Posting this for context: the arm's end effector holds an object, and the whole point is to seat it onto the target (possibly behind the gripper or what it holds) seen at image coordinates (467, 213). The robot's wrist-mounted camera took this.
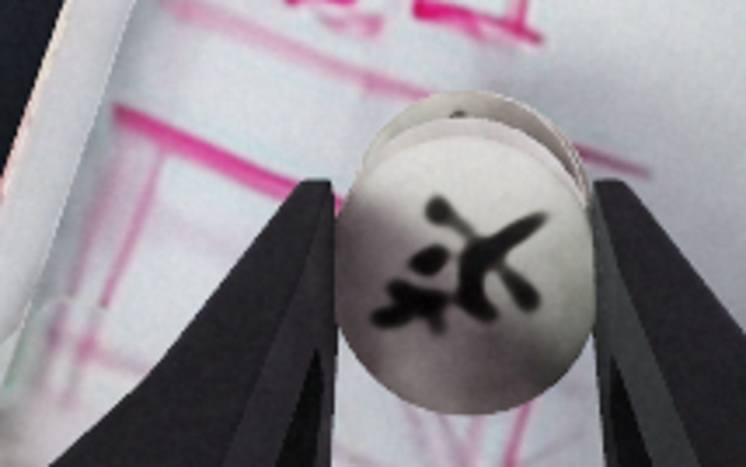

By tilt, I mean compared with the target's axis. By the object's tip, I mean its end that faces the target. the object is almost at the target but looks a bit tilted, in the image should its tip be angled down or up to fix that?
its tip should be angled down.
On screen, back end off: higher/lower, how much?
Lower, 10°
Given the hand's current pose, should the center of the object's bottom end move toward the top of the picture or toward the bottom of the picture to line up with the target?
up
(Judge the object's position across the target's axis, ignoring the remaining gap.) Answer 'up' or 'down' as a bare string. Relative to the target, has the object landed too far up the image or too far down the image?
down
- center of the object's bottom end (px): (464, 243)
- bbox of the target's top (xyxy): [349, 91, 586, 341]
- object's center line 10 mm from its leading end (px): (464, 275)
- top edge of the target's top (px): (465, 90)
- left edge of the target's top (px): (348, 212)
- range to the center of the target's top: 12.6 cm
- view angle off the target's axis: 5°
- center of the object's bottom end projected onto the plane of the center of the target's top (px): (466, 237)
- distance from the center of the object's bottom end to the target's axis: 2.4 mm
